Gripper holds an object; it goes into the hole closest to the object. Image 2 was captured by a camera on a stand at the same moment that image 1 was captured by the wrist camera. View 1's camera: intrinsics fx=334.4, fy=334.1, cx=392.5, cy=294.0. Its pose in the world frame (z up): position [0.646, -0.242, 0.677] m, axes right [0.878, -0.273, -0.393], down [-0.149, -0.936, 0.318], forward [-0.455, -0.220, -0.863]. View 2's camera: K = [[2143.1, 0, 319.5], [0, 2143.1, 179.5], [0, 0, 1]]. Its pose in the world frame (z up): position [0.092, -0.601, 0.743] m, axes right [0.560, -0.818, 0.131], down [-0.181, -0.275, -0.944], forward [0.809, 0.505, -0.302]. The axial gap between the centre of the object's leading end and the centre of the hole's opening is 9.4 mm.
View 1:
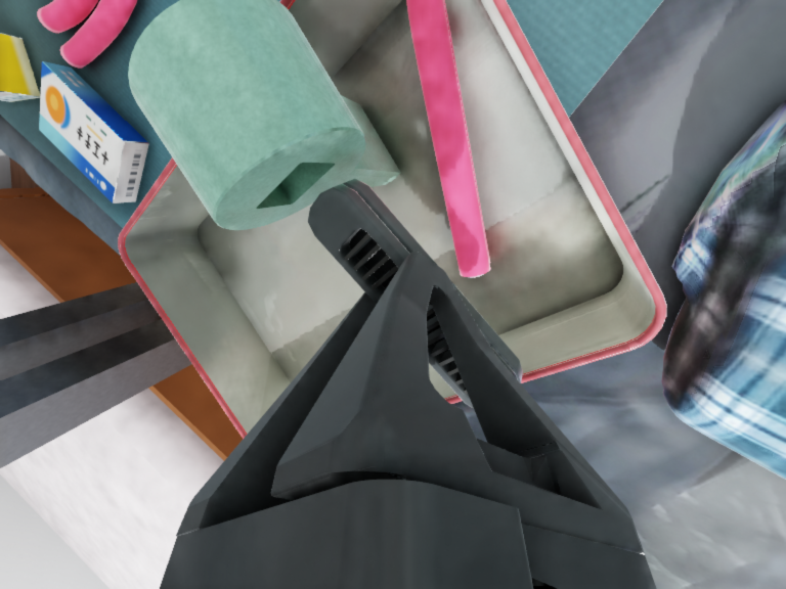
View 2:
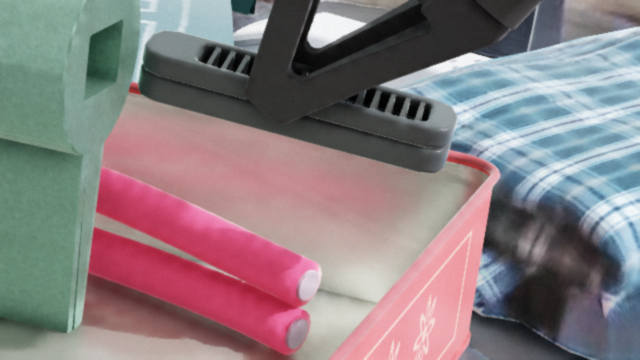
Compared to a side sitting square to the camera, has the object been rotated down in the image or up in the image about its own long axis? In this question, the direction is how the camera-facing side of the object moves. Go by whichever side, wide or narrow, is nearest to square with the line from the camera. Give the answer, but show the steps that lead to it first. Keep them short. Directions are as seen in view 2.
Across its leading end, its midline runs from [140, 82] to [148, 37]
Square to the camera, that would run from [137, 84] to [150, 35]
So it's rolled about 25° down in the image
Answer: down
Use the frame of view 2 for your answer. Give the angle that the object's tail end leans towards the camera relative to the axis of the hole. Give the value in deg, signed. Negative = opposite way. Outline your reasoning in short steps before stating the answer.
If it were straight, the object would be seen about 71° from end-on
It's seen about 80° from end-on
Its tail end leans 80 - 71 = 9° farther from the camera, so its leading end points closer to the camera
Answer: -9
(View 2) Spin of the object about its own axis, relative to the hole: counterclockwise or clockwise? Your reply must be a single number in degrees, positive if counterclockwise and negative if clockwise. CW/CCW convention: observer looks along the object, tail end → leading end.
8
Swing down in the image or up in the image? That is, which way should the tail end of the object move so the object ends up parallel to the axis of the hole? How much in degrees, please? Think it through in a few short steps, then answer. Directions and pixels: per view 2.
Leading end at [144, 60]
50 mm back along its center line: [307, 103]
If it were straight, that would be at [305, 93]
The difference has a component of 9.4 px down in the image
At about 3.44 px/mm, that's 9.4 / 3.44 = 2.7 mm
Its tail end leans asin(2.7 / 50) = 3° that way, so its leading end points up in the image
Answer: 3 deg up
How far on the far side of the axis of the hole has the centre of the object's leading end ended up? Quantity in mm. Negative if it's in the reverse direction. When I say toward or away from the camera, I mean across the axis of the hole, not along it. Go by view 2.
8.3
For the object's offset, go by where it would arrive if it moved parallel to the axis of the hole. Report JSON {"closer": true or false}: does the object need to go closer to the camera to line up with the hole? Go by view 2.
{"closer": true}
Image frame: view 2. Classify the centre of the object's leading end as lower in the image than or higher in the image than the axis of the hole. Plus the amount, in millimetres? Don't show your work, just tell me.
2.2 mm higher
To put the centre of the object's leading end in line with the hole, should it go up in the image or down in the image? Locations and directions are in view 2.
down
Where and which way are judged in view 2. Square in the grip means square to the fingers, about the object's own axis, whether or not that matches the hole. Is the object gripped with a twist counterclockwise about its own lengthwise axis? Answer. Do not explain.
yes
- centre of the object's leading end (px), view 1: [327, 195]
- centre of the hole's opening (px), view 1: [296, 185]
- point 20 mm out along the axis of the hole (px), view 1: [327, 235]
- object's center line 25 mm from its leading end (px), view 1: [377, 251]
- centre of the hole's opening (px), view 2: [103, 59]
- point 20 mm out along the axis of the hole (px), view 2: [167, 72]
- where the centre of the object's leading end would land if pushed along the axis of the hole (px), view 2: [114, 53]
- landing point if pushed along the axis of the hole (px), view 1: [312, 170]
